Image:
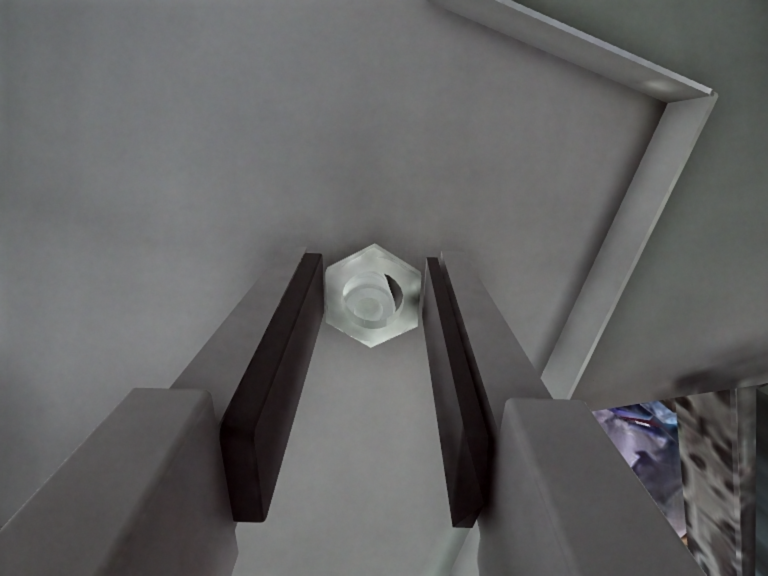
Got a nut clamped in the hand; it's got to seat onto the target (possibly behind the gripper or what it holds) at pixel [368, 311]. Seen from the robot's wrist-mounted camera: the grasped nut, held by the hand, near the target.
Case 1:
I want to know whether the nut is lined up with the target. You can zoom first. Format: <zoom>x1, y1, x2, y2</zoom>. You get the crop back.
<zoom>290, 220, 470, 400</zoom>
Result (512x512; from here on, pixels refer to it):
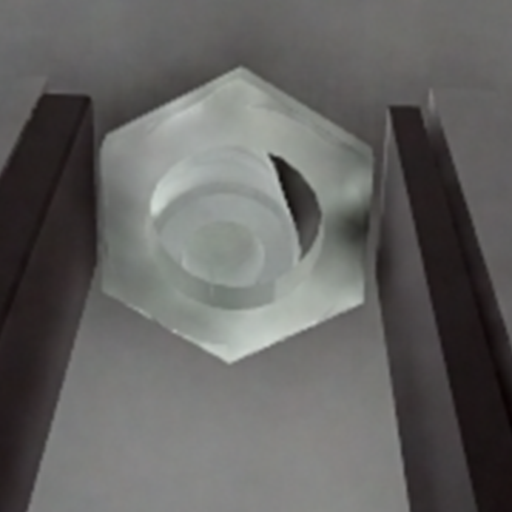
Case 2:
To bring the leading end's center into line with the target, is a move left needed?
yes
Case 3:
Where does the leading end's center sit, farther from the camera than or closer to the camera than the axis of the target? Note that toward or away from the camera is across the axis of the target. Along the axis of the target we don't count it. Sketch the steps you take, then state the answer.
Leading end at [236, 209], target at [223, 260]
Gap along the axis ≈ 3.1 mm
Pushed straight on, it lands at [233, 195]
Its miss has a component of 61.8 px closer to the camera
Scale that way ≈ 13.68 px/mm
Offset = 61.8 / 13.68 = 4.5 mm
Final answer: closer
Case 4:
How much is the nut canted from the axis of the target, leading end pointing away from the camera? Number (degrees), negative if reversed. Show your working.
Leading end at [236, 209]
10 mm back along its center line: [229, 271]
If it were straight, that would be at [247, 259]
The difference has a component of 8.8 px farther from the camera
At about 15.98 px/mm, that's 8.8 / 15.98 = 0.6 mm
Its back end leans asin(0.6 / 10) = 3° that way, so its leading end points closer to the camera
Final answer: -3
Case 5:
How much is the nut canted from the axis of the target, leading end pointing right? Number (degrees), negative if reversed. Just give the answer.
7
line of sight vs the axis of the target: 20°
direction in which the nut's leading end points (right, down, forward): [0.02, -0.35, 0.93]
